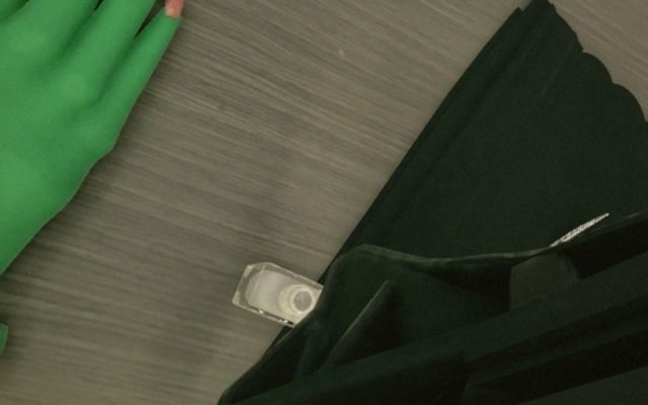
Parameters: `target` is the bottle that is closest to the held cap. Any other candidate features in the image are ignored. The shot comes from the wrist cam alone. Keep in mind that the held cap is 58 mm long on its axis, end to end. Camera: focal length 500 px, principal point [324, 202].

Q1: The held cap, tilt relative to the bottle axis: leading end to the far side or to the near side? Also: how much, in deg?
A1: Hard to tell from this view: somewhere between 28° to the near side and 13° to the far side. A closer look or another angle would help.
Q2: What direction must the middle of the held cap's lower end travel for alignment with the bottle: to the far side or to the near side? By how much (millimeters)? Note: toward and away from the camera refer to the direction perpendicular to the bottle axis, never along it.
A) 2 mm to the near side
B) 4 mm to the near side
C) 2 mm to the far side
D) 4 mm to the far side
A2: B
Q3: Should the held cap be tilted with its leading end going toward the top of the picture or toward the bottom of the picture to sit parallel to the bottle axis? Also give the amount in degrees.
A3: Unclear from this view: probably between 9° up and 28° down. I'd look again from closer, or from another side.
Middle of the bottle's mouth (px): [302, 300]
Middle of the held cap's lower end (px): [315, 293]
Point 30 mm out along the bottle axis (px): [335, 305]
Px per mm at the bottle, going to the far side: 2.5
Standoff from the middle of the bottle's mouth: 2 mm
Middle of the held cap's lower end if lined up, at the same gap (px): [304, 300]
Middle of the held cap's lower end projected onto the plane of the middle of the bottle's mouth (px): [313, 293]
